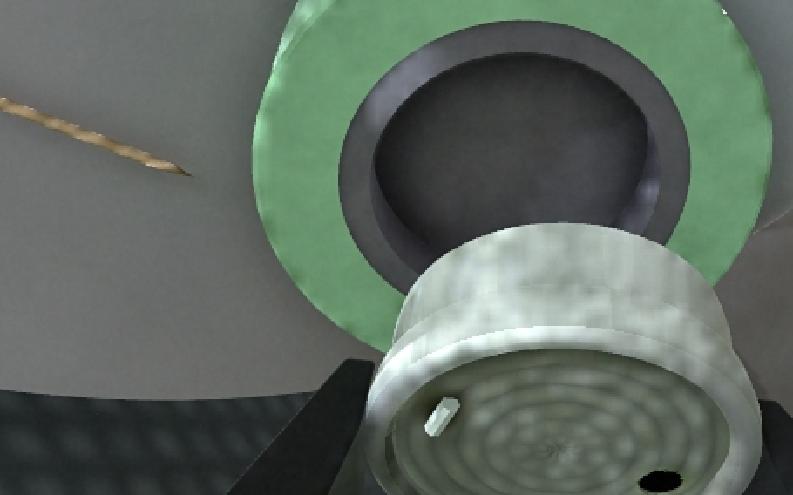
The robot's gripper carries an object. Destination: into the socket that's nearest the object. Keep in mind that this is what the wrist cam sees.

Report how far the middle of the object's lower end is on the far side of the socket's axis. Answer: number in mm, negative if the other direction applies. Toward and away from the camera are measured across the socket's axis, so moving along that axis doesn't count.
+1.0
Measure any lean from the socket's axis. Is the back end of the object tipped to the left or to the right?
left
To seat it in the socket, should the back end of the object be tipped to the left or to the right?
right
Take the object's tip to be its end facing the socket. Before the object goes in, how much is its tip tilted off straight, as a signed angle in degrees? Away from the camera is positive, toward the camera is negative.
-7.2°
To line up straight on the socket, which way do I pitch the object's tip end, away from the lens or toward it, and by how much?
Away from the lens, 7.2°
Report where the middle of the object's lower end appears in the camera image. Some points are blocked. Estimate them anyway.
(560, 344)
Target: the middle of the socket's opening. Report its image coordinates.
(516, 188)
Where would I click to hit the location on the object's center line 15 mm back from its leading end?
(560, 430)
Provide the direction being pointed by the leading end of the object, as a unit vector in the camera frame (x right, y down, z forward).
[0.04, -0.69, 0.72]
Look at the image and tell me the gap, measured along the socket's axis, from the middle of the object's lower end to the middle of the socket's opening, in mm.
41.8
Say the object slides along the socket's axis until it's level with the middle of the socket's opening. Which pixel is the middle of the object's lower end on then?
(534, 190)
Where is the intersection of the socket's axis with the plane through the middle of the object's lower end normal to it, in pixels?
(538, 342)
